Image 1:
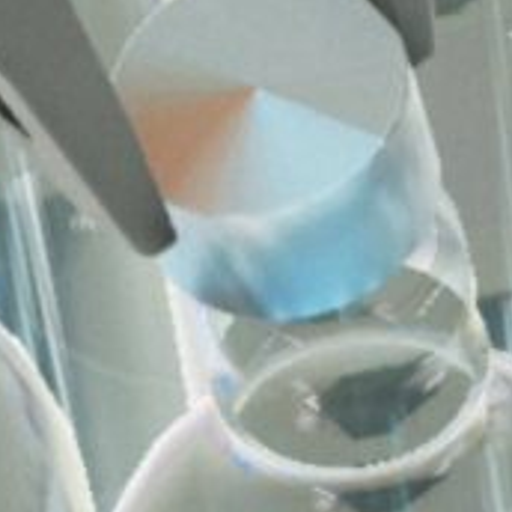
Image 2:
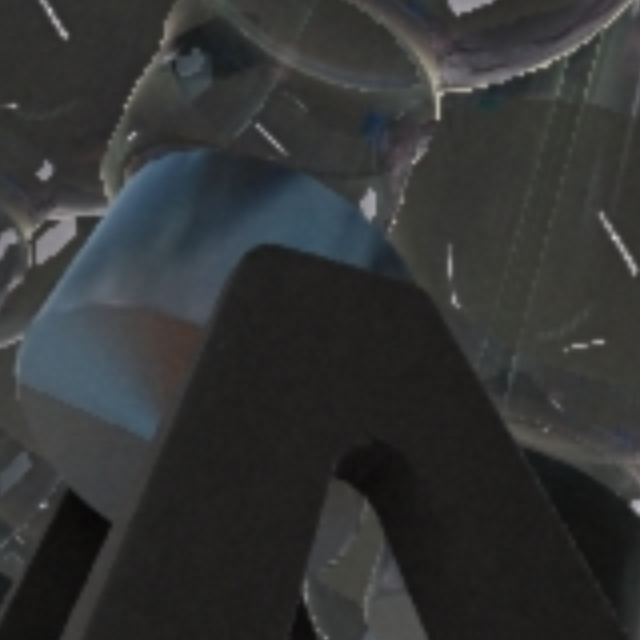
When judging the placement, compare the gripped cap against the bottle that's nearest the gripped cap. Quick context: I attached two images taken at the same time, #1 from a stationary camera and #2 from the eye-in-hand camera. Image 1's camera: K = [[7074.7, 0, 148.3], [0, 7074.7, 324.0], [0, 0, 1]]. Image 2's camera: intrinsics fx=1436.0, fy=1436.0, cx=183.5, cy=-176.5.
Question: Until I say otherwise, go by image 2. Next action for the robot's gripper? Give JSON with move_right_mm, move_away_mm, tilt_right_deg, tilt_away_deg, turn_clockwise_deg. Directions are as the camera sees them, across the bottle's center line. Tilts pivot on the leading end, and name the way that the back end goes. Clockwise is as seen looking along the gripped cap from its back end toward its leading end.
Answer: {"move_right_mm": -4.5, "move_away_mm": 0.1, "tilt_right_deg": 4, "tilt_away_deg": 10, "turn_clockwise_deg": 0}
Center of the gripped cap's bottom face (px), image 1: (290, 192)
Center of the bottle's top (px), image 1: (330, 243)
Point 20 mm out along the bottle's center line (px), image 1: (305, 90)
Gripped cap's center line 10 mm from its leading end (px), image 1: (270, 131)
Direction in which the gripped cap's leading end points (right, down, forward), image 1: [0.20, 0.54, 0.81]
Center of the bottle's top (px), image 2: (231, 223)
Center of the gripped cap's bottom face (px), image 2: (263, 285)
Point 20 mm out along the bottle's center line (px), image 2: (133, 438)
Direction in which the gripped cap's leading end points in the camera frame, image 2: [0.41, -0.47, 0.78]
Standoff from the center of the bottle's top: 4 mm
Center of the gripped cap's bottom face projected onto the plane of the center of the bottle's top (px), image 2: (279, 246)
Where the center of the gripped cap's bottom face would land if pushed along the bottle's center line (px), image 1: (295, 222)
